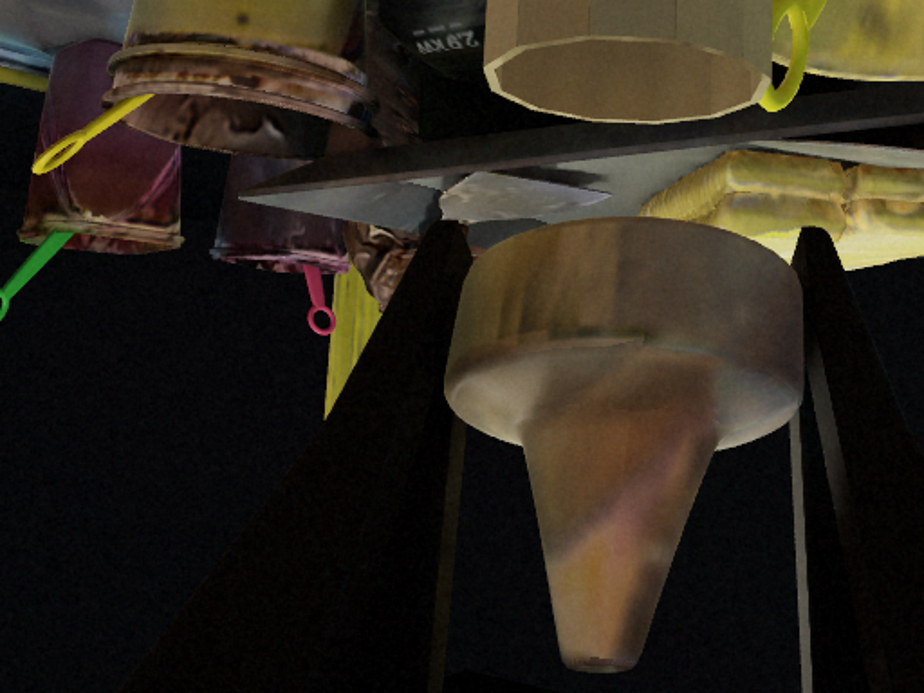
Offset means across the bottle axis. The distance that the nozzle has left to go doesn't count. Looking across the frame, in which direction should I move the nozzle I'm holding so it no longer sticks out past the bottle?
To the left.
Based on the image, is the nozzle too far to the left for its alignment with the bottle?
No
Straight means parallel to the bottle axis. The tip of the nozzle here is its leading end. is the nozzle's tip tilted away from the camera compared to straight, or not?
yes
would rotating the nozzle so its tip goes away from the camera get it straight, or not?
no
